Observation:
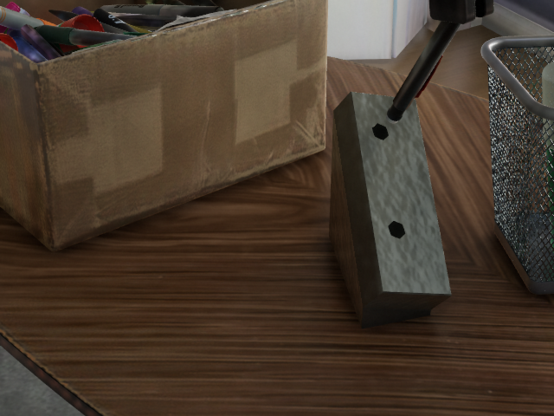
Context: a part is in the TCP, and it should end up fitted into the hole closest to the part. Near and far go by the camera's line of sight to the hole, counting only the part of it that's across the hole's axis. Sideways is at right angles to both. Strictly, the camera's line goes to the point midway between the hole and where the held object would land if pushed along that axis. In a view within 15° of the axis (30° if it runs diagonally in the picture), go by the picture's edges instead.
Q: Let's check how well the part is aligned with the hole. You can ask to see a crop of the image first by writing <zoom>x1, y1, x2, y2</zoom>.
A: <zoom>350, 50, 450, 150</zoom>
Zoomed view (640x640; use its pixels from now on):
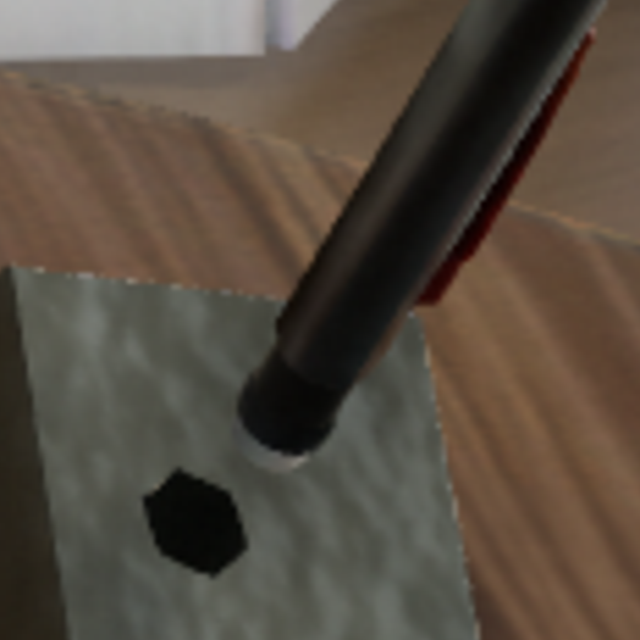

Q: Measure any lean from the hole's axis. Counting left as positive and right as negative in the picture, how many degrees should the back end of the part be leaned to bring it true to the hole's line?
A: -9°

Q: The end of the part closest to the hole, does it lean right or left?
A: It leans right.

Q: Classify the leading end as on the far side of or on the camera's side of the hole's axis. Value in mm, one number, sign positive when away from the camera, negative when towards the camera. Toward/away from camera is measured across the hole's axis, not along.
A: 1.6

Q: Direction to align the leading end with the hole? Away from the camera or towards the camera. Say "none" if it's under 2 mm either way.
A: none

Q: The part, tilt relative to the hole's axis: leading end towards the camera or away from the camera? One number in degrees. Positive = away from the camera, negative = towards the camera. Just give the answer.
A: -3

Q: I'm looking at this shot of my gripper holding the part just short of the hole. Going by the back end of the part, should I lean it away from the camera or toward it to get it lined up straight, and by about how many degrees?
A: Toward the camera, 3°

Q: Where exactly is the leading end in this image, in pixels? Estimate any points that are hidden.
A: (266, 442)

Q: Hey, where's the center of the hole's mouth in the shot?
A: (195, 523)

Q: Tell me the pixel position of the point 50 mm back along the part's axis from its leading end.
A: (525, 18)

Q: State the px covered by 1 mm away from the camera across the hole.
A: 9.7

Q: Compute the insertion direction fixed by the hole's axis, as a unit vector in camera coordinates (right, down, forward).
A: [-0.39, 0.41, 0.82]

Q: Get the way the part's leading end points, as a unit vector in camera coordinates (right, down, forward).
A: [-0.30, 0.55, 0.78]

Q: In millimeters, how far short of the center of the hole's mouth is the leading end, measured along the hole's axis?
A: 10.9 mm

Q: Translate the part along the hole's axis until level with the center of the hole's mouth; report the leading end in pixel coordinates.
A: (201, 507)

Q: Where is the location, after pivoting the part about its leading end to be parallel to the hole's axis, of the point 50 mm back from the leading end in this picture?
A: (594, 110)

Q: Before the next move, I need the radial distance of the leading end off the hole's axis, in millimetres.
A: 1.7 mm
